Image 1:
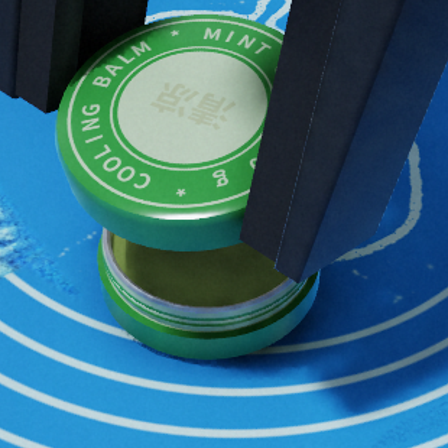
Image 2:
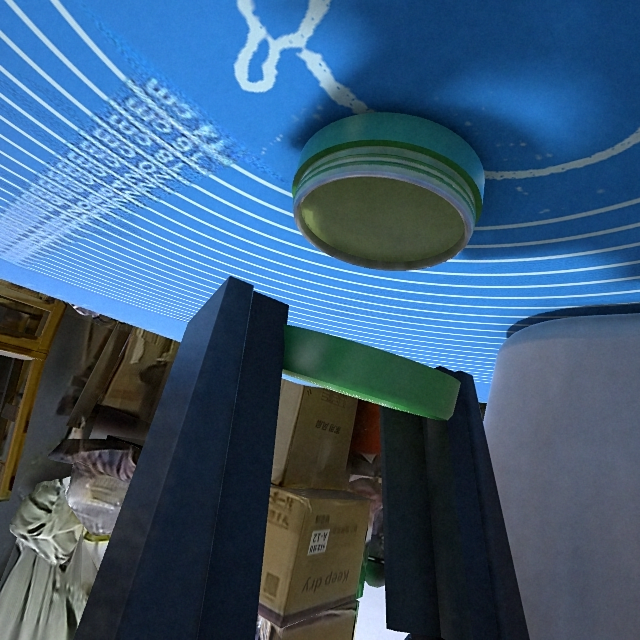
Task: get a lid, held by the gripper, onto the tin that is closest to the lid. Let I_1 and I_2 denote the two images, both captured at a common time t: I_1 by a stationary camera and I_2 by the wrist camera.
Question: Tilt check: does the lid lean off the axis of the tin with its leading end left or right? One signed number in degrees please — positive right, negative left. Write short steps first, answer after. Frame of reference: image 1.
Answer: Leading end at x=200, y=140
10 mm back along its center line: x=191, y=101
If it were straight, that would be at x=198, y=96
The difference has a component of 7.3 px left
At about 6.15 px/mm, that's 7.3 / 6.15 = 1.2 mm
Its tail end leans asin(1.2 / 10) = 7° that way, so its leading end points right
Final answer: 7
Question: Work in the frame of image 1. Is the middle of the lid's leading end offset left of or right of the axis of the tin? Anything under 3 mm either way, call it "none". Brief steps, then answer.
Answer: Leading end at x=200, y=140, tin at x=210, y=229
Gap along the axis ≈ 28.3 mm
Pushed straight on, it lands at x=204, y=249
Its miss has a component of 5.9 px left
Scale that way ≈ 5.24 px/mm
Offset = 5.9 / 5.24 = 1.1 mm
Final answer: none
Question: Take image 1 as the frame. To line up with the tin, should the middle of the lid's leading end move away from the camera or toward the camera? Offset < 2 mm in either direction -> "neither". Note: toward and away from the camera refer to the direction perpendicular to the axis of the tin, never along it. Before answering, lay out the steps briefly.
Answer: Image 1: leading end at x=200, y=140, tin at x=210, y=229
Image 2: leading end at x=354, y=353, tin at x=378, y=232
Let g be the gap along the axis, d the offset away from image 1's camera, and s the offset to the right in image 1
s ≈ -1.1 mm
In image 1 it looks 15.3 mm out along the axis: 0.68 g + 0.74 d = 15.3
In image 2 it looks 26.9 mm out along the axis: 0.86 g - 0.51 d - 0.06 s = 26.9
Solving: g = 28.1 mm, d = -5.2 mm
Final answer: away
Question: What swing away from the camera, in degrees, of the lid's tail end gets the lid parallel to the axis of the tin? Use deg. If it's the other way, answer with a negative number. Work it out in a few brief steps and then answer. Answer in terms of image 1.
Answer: If it were straight, the lid would be seen about 47° from end-on
It's seen about 41° from end-on
Its tail end leans 47 - 41 = 6° toward the camera, so its leading end points away from the camera
Final answer: 6
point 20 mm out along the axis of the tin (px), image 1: x=207, y=154
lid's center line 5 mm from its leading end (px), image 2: x=347, y=375
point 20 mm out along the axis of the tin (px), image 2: x=363, y=312
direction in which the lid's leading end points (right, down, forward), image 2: [0.29, -0.94, 0.15]
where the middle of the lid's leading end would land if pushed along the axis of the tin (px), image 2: x=374, y=243
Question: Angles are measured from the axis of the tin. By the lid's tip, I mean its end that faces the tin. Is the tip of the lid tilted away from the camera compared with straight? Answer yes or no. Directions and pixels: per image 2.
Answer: no
